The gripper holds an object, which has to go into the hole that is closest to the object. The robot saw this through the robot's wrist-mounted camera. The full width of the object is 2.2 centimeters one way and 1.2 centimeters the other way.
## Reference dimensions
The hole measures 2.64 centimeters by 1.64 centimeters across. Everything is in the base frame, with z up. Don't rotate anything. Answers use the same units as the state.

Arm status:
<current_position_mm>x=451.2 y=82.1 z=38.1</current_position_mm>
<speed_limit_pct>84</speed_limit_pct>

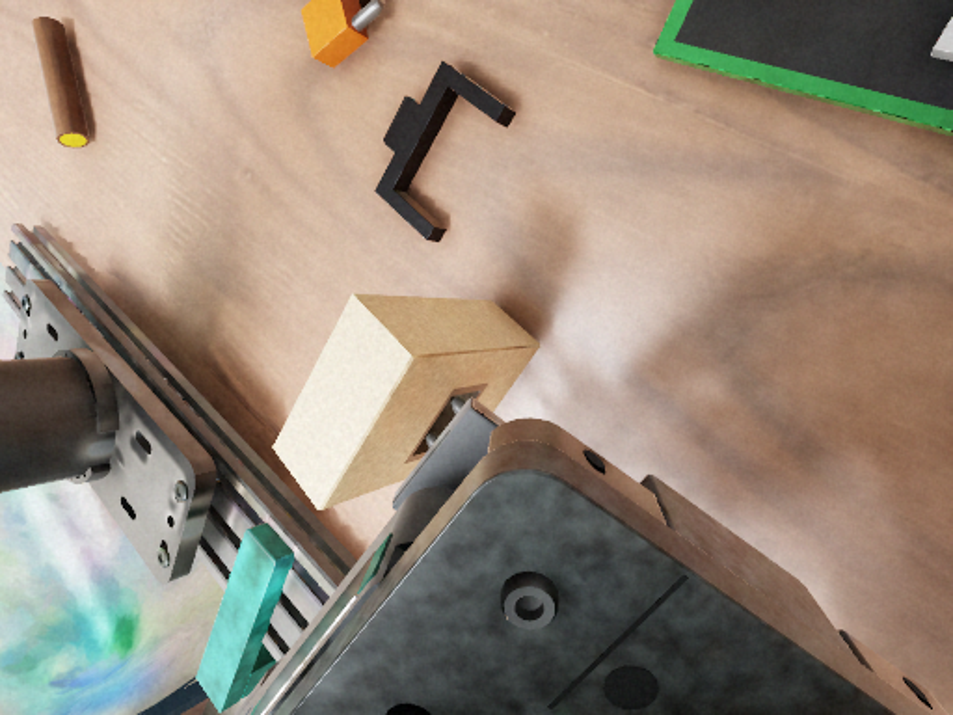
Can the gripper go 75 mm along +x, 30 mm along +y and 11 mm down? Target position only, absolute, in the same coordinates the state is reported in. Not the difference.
x=526.2 y=112.1 z=27.1
